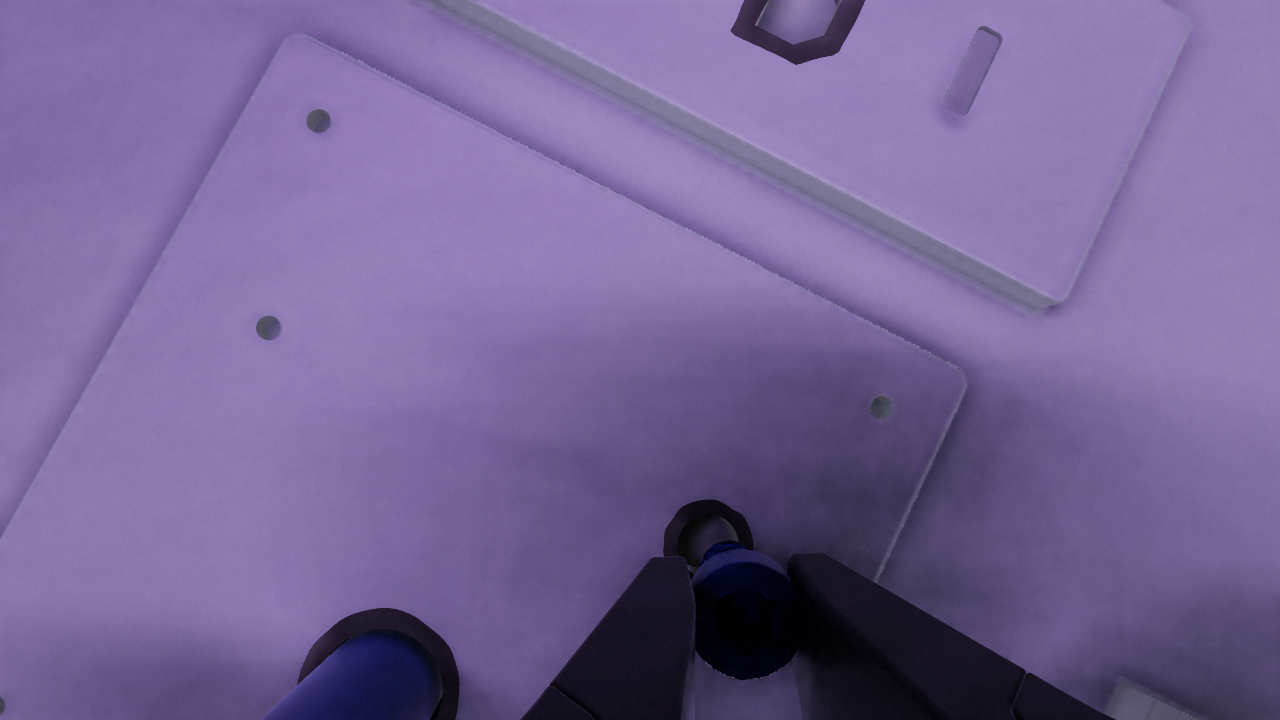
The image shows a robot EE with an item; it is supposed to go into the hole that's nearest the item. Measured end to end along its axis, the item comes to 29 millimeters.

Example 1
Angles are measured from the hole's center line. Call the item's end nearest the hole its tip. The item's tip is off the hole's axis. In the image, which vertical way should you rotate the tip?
Down
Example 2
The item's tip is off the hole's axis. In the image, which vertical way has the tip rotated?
Up
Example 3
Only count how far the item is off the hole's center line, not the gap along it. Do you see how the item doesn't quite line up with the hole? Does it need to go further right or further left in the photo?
It needs to go further left.
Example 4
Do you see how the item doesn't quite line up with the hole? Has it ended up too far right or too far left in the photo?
It's ended up too far right.
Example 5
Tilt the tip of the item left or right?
Left
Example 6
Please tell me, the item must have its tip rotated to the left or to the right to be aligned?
To the left.
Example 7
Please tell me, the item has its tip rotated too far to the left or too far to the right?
Too far to the right.
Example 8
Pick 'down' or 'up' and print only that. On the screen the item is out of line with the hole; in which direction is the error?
down
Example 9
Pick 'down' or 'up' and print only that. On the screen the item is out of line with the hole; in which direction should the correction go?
up
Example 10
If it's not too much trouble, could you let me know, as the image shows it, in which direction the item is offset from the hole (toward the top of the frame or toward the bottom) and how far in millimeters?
Toward the bottom of the frame, 3.2 mm
